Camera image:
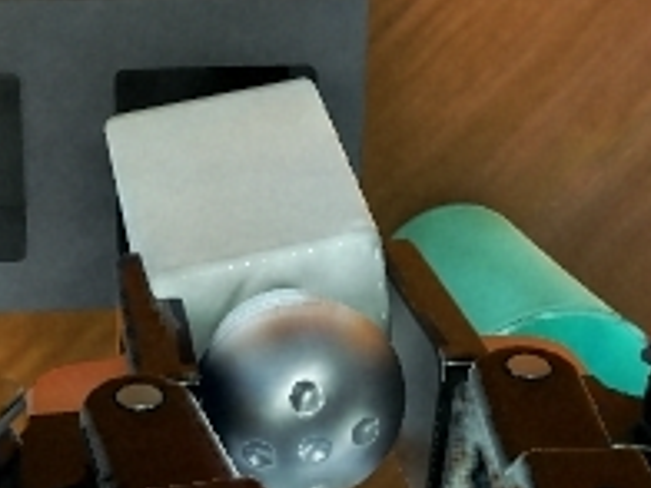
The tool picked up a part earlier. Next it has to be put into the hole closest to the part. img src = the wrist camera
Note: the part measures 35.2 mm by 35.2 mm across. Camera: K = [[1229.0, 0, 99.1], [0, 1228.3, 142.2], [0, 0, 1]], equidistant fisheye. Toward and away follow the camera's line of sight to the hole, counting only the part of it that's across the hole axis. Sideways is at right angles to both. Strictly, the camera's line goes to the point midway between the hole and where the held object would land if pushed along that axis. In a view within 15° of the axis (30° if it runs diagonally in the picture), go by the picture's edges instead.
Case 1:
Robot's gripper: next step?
Turn the part 10 degrees clockwise, as seen from its tail end. Then push it straight in.
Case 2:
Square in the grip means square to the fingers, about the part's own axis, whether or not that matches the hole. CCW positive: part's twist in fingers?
+10°
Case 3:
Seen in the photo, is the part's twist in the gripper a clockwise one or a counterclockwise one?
It's a counterclockwise twist.
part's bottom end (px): [225, 193]
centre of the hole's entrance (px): [216, 163]
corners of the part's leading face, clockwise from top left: [102, 116], [312, 74], [339, 265], [142, 305]
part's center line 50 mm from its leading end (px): [273, 331]
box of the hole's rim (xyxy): [114, 64, 317, 258]
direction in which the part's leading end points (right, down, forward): [-0.03, -0.32, 0.95]
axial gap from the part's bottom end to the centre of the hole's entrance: 15.5 mm
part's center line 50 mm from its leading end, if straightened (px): [272, 329]
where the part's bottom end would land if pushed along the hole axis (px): [214, 162]
